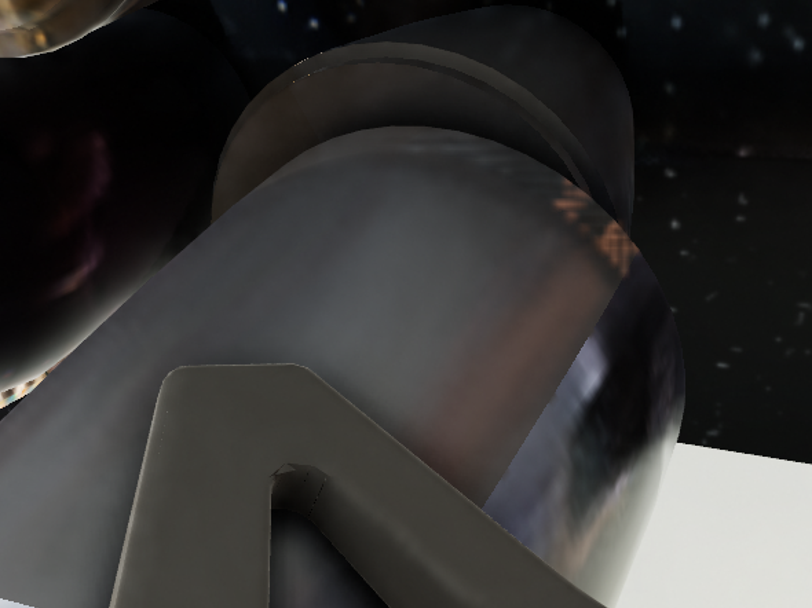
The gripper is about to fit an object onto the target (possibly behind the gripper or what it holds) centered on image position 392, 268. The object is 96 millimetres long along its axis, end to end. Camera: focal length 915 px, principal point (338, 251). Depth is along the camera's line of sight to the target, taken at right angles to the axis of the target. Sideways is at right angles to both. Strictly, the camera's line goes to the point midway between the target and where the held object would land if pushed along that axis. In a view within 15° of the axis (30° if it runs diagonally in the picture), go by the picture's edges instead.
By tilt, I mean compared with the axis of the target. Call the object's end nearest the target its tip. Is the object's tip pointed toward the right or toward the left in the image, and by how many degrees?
Toward the right, 2°
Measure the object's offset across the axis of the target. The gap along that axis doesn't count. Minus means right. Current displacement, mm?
-14.9 mm
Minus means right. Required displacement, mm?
14.9 mm
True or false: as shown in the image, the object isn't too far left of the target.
True
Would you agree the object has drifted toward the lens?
No
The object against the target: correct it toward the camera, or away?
toward the camera
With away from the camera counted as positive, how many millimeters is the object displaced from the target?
4.5 mm
